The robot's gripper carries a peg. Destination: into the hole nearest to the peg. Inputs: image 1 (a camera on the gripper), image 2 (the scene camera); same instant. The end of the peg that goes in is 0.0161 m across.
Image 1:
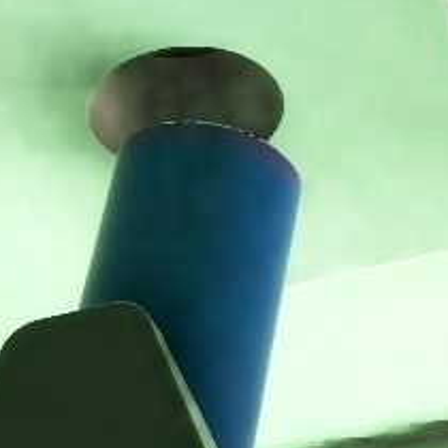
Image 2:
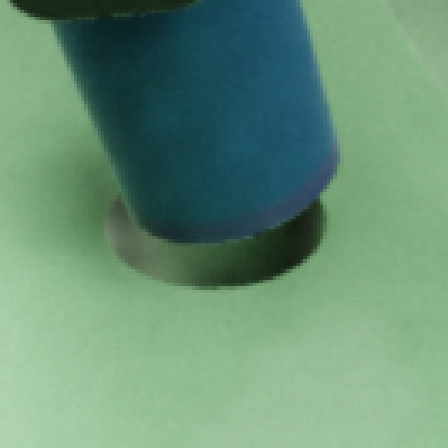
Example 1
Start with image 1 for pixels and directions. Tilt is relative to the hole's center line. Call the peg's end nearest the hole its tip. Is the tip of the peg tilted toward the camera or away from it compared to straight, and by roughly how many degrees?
Toward the camera, 4°
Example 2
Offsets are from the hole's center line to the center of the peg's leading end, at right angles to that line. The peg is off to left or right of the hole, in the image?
Right
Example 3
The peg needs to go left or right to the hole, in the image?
Left
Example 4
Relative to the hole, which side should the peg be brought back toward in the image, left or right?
Left
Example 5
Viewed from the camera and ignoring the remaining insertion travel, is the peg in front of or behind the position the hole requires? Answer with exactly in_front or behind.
behind
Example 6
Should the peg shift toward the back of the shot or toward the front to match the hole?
Toward the front
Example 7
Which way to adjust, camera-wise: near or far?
Near.
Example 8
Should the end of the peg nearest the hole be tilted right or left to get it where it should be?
left
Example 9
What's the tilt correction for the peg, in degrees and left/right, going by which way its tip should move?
14° left
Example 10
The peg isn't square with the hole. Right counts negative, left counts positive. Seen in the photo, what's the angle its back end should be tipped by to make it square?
-14°
